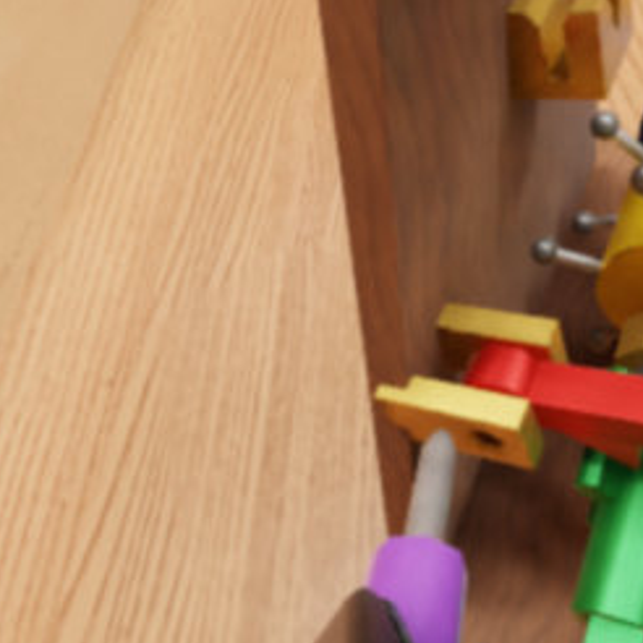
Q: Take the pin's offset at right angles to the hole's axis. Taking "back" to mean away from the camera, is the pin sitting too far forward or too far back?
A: too far forward
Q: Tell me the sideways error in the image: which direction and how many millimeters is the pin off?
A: Left, 7.3 mm
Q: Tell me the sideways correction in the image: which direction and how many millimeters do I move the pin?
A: Right, 7.3 mm
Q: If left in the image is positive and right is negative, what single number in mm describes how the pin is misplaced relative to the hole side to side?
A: +7.3 mm
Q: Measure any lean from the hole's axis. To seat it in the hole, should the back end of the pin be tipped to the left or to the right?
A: left
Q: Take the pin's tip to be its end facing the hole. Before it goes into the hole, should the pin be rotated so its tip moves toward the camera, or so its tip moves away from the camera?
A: It should be rotated so its tip moves toward the camera.
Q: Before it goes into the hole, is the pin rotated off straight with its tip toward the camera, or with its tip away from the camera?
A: It's rotated with its tip away from the camera.
